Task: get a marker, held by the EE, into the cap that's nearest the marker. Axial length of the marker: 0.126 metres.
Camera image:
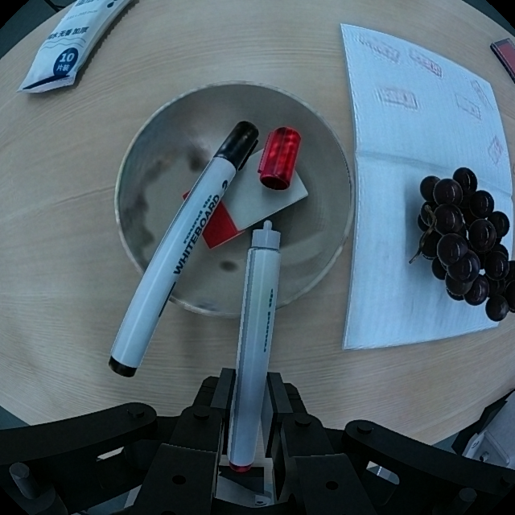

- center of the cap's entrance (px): (274, 183)
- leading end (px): (268, 220)
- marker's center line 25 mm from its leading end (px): (261, 280)
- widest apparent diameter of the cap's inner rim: 27 px
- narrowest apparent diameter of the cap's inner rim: 11 px
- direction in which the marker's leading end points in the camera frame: [0.11, -0.99, 0.05]
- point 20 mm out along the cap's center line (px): (263, 222)
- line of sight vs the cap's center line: 64°
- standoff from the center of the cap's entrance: 20.5 mm
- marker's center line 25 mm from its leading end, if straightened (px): (252, 278)
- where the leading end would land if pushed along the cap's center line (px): (279, 178)
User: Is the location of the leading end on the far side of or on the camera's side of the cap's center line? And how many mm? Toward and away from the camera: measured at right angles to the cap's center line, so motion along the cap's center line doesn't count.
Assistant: 7.1 mm to the camera's side
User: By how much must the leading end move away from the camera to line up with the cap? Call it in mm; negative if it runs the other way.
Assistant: 7.1
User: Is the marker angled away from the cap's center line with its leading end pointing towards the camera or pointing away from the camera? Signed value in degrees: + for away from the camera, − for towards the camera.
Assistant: -4
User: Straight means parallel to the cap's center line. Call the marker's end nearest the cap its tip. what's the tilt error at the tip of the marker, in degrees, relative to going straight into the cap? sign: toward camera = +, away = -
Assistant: +4°
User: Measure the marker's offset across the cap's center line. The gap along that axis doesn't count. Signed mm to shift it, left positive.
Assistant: 1.6 mm
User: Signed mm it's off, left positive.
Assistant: -1.6 mm
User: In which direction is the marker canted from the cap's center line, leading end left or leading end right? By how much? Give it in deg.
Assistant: 9° left
